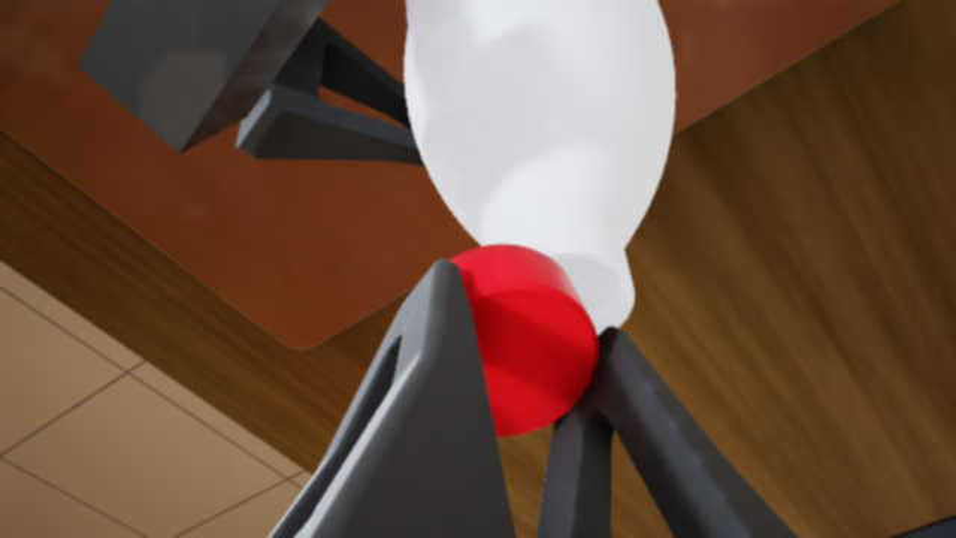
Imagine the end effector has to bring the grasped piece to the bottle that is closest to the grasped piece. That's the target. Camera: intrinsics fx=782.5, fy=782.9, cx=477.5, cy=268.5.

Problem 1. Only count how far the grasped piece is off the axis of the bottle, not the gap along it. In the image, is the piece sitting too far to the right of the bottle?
No
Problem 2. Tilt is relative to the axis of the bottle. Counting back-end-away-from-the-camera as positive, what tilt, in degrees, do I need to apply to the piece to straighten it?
12 degrees
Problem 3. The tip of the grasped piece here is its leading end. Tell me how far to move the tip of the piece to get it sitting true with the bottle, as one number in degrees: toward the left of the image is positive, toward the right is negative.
-9°
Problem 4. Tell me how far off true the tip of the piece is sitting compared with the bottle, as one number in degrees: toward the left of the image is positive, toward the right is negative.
9°
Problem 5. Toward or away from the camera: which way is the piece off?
Toward the camera
